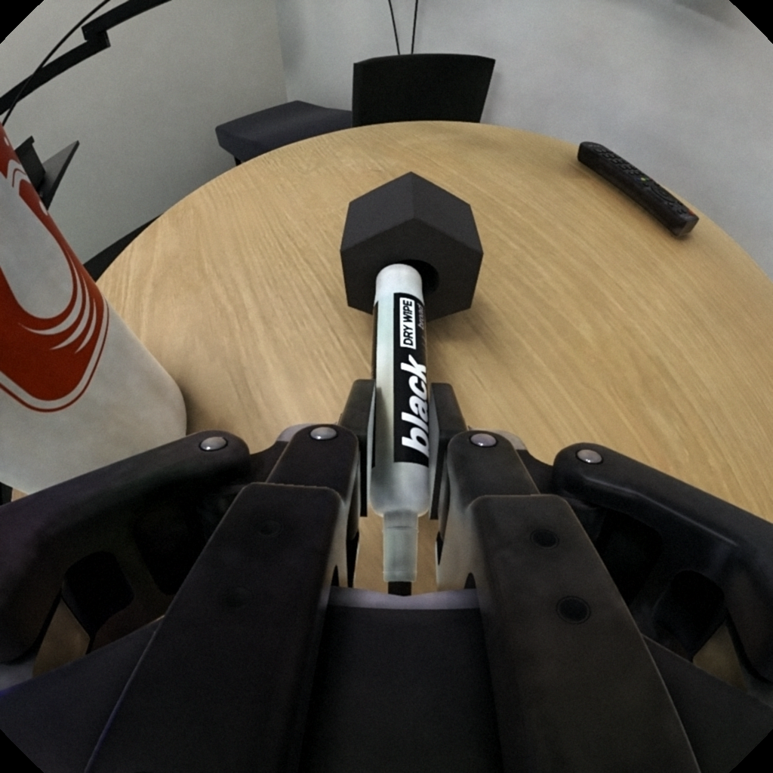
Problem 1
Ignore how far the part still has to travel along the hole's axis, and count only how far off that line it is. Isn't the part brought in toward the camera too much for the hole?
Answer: Yes

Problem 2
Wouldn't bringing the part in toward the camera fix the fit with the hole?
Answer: No

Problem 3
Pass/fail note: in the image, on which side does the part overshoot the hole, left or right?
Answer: Left

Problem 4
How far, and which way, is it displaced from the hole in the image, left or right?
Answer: 5.0 mm left

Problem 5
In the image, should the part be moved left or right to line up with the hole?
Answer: Right

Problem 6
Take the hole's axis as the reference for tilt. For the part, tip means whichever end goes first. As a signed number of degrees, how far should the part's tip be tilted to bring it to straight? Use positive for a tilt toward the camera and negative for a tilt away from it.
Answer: +5°

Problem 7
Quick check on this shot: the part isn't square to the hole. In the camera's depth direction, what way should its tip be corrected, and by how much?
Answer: Toward the camera, 5°
